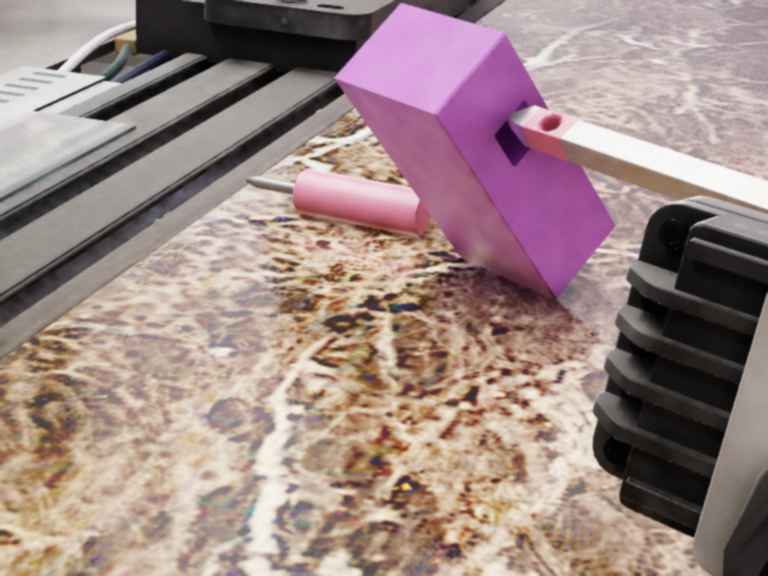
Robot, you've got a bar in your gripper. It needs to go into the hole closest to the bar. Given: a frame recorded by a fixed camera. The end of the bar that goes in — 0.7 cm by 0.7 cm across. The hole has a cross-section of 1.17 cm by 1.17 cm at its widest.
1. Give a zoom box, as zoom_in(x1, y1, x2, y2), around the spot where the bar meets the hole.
zoom_in(430, 50, 600, 220)
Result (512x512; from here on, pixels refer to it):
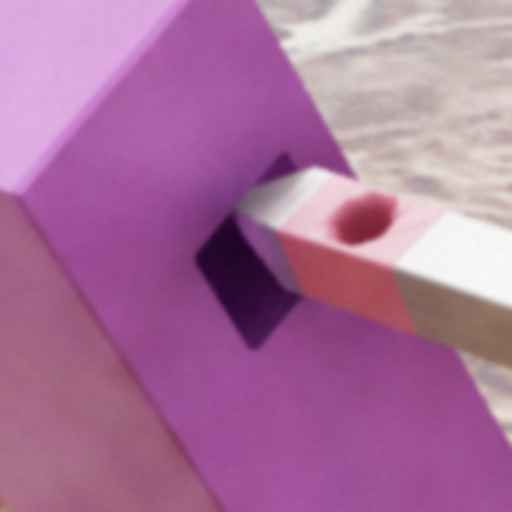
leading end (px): (246, 209)
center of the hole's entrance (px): (268, 252)
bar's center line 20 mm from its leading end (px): (434, 273)
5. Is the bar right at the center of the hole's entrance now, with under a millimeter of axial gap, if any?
yes
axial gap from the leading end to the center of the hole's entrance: 0.4 mm
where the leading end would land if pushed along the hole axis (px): (242, 208)
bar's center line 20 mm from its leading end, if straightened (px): (432, 274)
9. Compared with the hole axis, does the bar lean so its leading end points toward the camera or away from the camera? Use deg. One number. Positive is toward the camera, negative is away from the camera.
0
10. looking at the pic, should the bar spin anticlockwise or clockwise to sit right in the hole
anticlockwise
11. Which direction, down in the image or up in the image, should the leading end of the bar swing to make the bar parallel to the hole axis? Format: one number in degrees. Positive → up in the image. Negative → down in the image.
0
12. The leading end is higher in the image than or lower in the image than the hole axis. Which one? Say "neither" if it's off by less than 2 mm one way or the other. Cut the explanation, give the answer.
higher
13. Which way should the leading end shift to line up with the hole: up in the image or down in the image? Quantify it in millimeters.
down, 2.6 mm
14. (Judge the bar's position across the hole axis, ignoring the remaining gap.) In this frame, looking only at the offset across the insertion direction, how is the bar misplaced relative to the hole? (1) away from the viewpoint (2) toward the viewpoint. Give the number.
2
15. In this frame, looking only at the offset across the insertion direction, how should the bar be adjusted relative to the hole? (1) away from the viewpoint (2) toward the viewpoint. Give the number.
1
